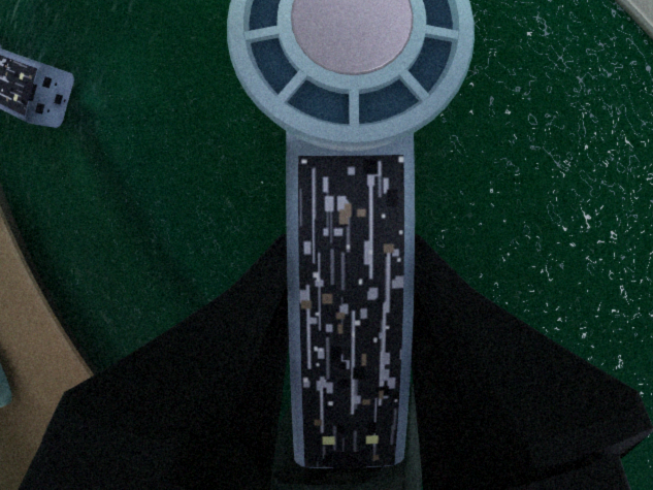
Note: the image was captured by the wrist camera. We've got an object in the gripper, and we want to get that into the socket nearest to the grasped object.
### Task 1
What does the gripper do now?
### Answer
Swing the object's tail end 12 degrees left and 4 degrees to the far side, pivoting on its leading end. Twist it 11 degrees clockwise, as seen from its tail end. Move the object 6.0 mm left and 3.1 mm to the far side. Then push it straight in.
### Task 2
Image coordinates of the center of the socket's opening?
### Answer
(332, 453)
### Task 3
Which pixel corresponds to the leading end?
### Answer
(348, 438)
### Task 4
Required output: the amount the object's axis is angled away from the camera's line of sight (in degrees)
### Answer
51 degrees
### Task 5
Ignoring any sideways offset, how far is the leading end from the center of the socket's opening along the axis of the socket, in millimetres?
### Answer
6.9 mm
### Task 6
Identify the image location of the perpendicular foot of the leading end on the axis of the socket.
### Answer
(328, 438)
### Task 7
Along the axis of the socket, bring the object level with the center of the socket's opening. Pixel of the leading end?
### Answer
(353, 454)
